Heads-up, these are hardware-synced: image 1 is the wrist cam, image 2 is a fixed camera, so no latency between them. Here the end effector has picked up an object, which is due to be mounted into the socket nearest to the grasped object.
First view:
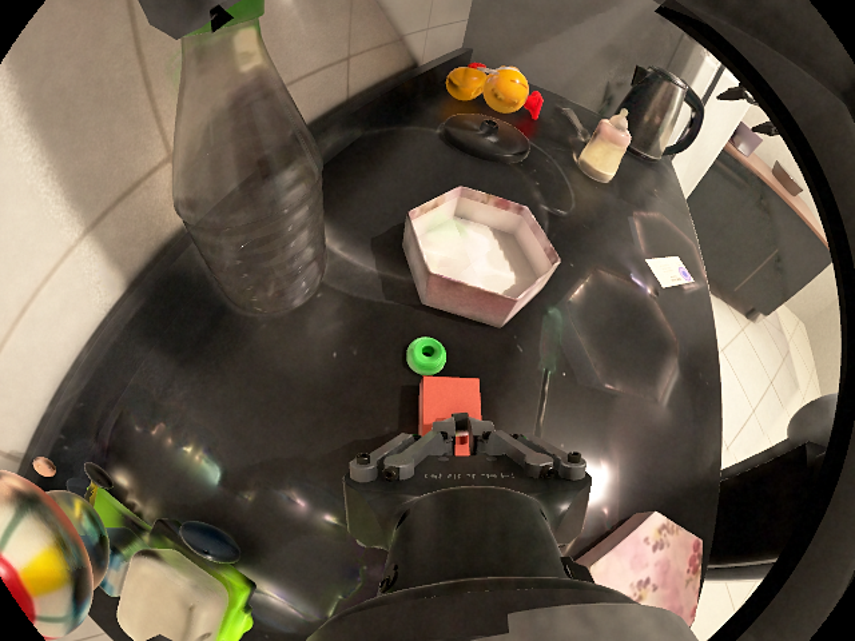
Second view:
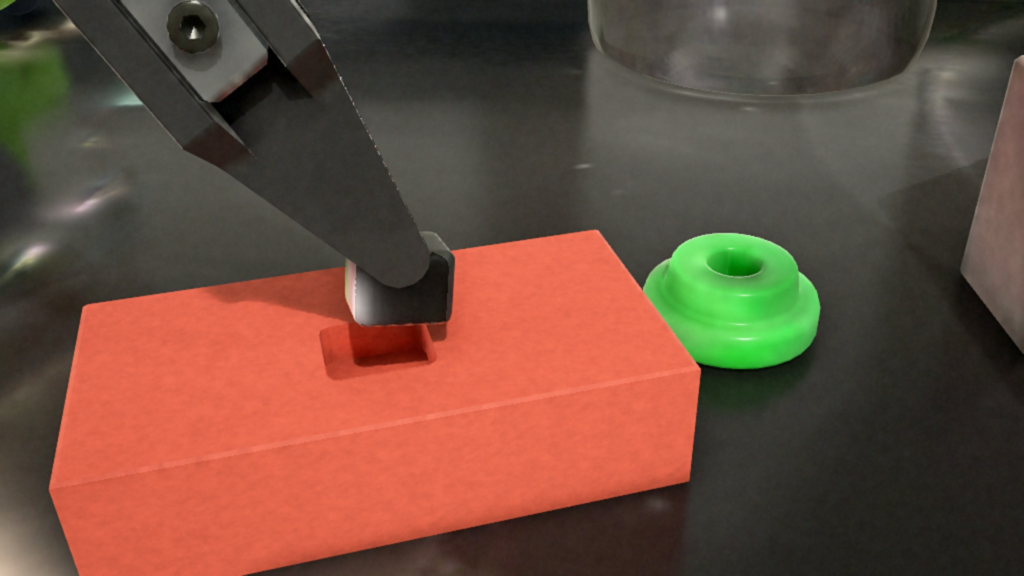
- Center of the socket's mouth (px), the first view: [457, 433]
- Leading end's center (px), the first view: [460, 427]
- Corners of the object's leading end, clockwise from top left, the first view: [450, 418], [467, 417], [469, 435], [452, 437]
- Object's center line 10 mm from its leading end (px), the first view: [460, 421]
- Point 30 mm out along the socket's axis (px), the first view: [468, 423]
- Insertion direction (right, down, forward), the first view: [-0.14, 0.51, 0.85]
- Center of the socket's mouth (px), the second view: [377, 345]
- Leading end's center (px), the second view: [397, 313]
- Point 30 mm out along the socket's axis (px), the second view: [356, 158]
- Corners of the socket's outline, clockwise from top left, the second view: [317, 328], [421, 311], [439, 362], [327, 382]
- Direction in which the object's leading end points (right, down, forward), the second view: [-0.07, 0.94, 0.32]
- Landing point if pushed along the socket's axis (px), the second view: [400, 343]
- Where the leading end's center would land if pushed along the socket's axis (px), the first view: [458, 429]

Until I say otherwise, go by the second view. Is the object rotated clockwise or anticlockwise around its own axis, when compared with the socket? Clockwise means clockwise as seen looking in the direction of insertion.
Anticlockwise

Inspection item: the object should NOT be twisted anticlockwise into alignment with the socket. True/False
True

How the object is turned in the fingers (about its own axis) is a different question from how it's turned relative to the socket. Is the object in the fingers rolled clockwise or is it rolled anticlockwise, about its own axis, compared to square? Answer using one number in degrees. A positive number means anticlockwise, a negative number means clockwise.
+4.7

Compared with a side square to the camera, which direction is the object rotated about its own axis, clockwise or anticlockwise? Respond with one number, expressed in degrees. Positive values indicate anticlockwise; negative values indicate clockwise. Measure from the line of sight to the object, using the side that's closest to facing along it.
+12.0

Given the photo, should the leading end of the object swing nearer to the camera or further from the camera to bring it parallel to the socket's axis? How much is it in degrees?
11.7 degrees further

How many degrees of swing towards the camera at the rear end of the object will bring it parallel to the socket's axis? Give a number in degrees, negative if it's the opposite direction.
+11.7
